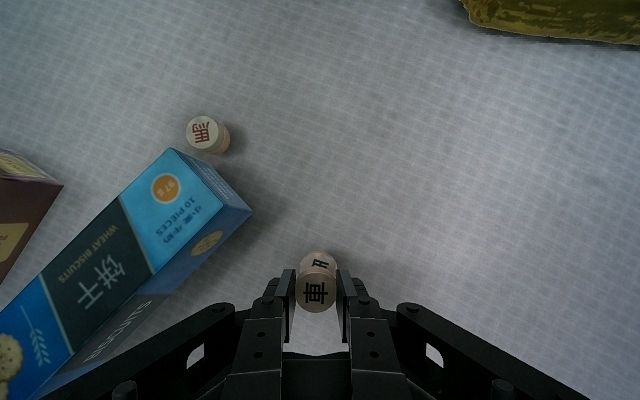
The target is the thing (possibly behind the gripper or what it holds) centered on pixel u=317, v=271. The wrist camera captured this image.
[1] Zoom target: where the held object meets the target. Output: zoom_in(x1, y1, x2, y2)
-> zoom_in(270, 220, 370, 320)
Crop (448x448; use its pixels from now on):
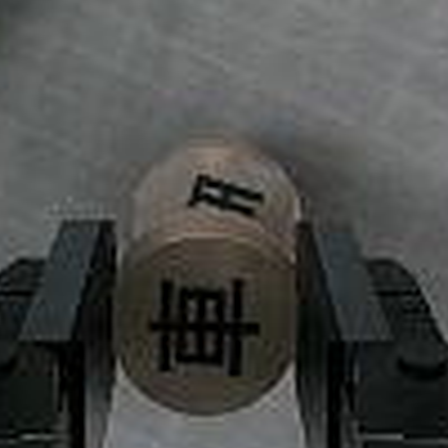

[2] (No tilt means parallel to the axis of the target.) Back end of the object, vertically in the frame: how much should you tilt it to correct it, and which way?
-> 9°, up

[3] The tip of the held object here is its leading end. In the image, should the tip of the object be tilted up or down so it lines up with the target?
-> down

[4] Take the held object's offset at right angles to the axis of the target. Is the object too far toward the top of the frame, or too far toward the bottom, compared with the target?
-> Too far toward the bottom

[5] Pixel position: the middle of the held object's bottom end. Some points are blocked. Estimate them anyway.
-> (205, 292)

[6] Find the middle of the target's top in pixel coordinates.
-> (213, 229)

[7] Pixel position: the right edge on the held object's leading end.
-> (296, 291)

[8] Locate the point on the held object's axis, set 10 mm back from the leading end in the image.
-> (205, 325)

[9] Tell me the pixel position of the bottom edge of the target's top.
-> (213, 313)

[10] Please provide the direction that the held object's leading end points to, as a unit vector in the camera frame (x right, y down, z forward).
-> [-0.01, -0.09, 1.00]

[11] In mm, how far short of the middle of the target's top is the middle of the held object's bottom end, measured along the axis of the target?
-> Unclear when looking along the axis: about 2 to 21 mm. A look from the side would settle it.

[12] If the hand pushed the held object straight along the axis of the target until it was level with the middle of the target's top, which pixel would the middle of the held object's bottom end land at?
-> (212, 267)

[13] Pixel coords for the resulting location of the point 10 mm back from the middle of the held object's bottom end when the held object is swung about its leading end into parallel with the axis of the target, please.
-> (200, 313)
